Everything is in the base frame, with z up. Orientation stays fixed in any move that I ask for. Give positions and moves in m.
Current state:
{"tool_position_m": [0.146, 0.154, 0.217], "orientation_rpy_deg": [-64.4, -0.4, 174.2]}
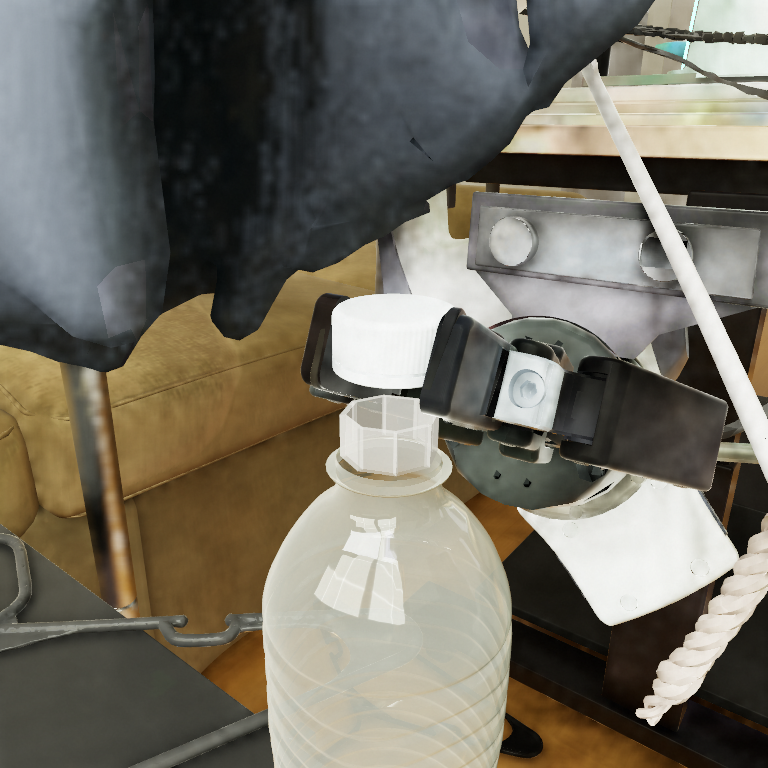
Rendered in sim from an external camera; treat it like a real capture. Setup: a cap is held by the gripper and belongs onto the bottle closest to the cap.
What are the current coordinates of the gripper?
[0.146, 0.154, 0.217]

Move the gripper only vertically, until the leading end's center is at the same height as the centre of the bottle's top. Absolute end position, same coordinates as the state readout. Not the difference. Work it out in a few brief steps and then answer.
Now at [0.146, 0.154, 0.217]
Move by [0.000, 0.000, -0.011]
x: 0.146 + 0.000 = 0.146
y: 0.154 + 0.000 = 0.154
z: 0.217 - 0.011 = 0.206
So: [0.146, 0.154, 0.206]

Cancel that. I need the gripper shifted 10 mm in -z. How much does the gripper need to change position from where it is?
[0.000, 0.000, -0.010]

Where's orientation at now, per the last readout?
[-64.4, -0.4, 174.2]
